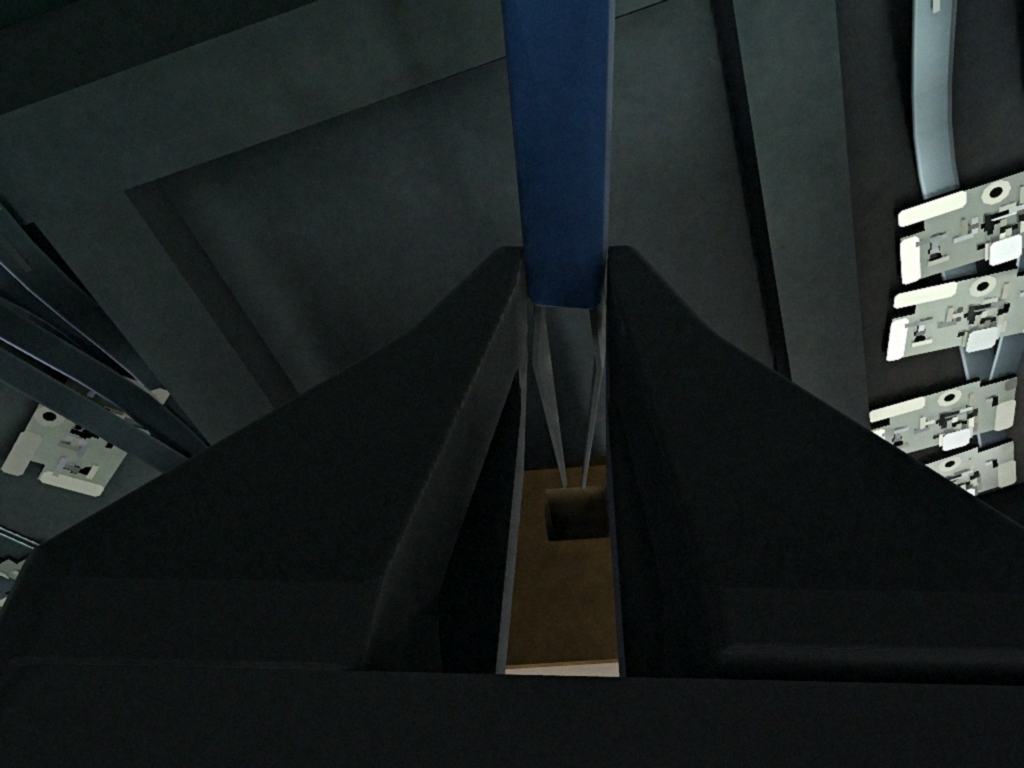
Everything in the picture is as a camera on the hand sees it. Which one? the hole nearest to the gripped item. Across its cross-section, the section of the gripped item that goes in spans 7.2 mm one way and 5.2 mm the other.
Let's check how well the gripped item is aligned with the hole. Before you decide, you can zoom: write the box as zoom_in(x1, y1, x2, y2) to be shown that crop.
zoom_in(480, 370, 690, 580)
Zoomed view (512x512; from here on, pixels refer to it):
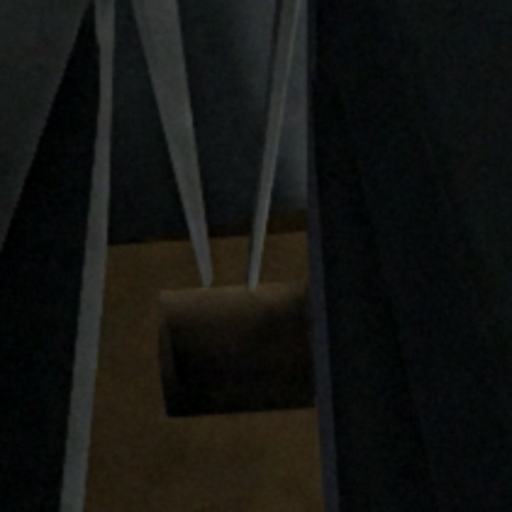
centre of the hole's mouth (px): (237, 348)
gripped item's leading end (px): (229, 281)
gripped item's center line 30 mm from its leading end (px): (225, 92)
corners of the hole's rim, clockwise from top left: (154, 291), (311, 280), (321, 407), (161, 418)
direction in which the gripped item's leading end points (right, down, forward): [0.06, 0.45, 0.89]
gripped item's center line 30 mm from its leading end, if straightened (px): (212, 129)
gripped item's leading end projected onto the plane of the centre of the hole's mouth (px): (236, 349)
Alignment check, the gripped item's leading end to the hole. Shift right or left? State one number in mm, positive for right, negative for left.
0.0
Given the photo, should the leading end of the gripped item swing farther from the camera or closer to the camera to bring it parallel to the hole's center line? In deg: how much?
farther, 4.3 degrees
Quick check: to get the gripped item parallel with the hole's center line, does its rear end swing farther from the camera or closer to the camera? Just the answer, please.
closer
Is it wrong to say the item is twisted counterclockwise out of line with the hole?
Yes
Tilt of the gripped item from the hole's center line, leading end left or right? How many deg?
left, 1.8 degrees
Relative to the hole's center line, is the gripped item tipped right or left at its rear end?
right
